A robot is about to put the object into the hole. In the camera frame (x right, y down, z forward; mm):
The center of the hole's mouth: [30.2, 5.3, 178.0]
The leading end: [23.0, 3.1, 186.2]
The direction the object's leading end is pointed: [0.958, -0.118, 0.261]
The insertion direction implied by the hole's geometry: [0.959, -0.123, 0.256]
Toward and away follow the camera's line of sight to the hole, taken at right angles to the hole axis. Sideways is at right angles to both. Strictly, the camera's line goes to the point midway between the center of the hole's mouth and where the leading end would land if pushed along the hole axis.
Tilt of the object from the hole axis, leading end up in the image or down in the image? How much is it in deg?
0°
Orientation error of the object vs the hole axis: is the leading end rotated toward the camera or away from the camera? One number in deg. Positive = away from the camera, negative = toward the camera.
0
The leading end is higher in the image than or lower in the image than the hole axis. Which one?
higher
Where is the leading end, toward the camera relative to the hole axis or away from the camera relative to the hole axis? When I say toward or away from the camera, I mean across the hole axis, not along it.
away
